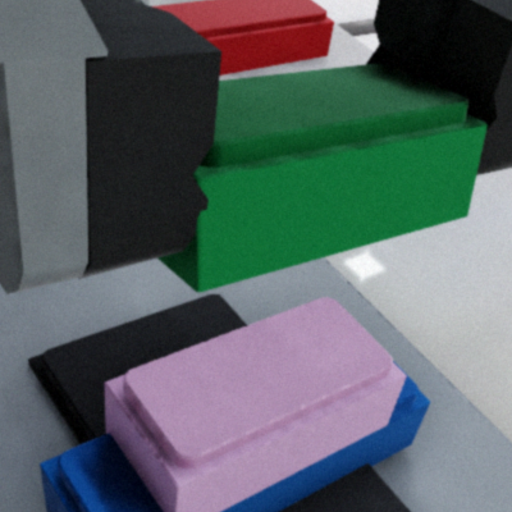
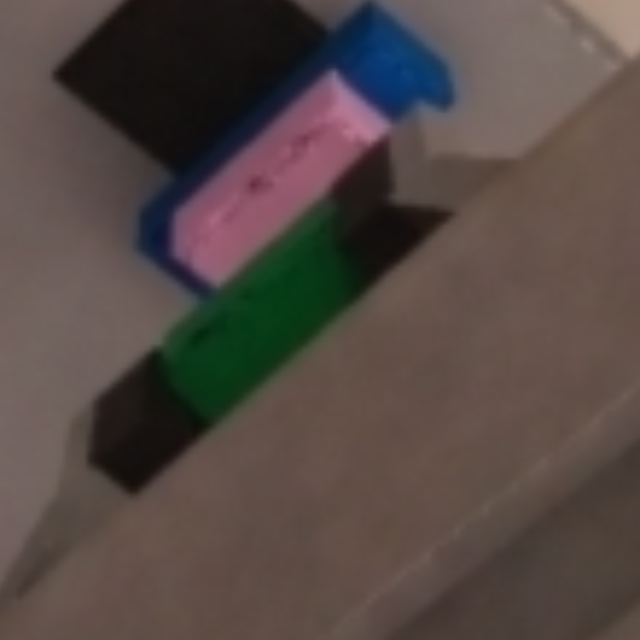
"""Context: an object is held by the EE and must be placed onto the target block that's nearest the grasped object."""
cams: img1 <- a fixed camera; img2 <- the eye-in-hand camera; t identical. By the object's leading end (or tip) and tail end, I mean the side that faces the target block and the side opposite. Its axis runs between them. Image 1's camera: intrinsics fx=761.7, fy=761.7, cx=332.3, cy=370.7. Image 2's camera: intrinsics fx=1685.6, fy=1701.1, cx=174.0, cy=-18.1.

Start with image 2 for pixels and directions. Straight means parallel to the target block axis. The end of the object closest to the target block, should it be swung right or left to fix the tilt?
It should be swung left.
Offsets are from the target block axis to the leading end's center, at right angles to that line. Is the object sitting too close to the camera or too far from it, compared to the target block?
Too close
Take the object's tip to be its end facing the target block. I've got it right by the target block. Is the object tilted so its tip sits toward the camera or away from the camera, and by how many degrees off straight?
Tip away from the camera, 11°
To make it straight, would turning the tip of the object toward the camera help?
Yes
